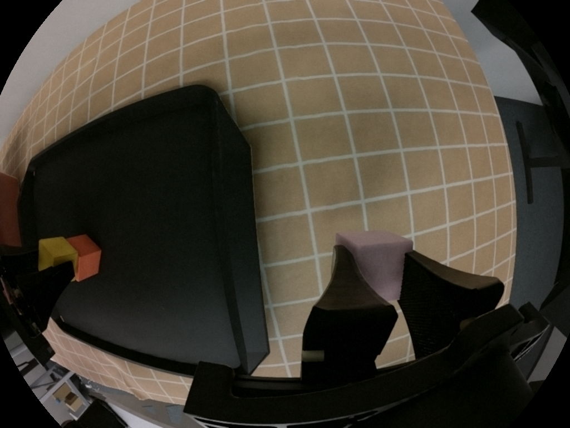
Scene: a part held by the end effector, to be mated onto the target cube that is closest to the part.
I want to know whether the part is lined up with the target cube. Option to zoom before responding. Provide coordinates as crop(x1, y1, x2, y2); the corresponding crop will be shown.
crop(20, 220, 120, 320)
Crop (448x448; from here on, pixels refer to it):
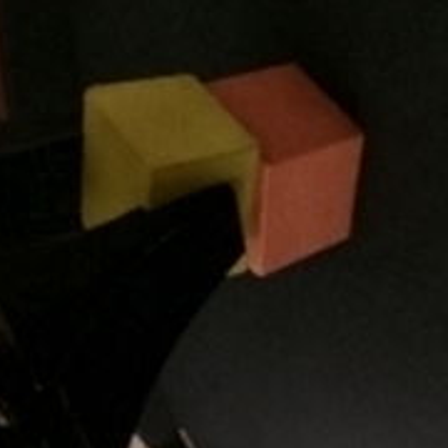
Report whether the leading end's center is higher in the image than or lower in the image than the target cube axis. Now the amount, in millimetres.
3.2 mm higher
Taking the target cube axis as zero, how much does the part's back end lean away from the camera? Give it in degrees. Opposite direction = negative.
-4
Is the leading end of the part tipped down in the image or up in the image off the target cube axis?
Down
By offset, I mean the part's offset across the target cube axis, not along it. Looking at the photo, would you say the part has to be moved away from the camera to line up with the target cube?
Yes
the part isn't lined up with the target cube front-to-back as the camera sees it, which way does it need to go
back, away from the camera
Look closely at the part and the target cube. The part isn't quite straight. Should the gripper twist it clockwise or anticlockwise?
clockwise
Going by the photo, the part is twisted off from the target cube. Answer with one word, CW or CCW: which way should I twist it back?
CW
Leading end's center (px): (217, 171)
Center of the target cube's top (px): (225, 182)
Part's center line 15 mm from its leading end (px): (173, 181)
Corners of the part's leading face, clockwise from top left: (192, 72), (262, 144), (249, 270), (179, 194)
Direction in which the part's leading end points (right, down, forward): [-0.04, -0.01, 1.00]
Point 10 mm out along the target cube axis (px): (196, 193)
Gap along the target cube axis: 2.7 mm
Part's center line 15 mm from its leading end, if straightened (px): (172, 187)
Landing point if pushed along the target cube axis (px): (225, 168)
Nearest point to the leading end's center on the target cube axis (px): (217, 185)
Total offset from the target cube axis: 4.0 mm
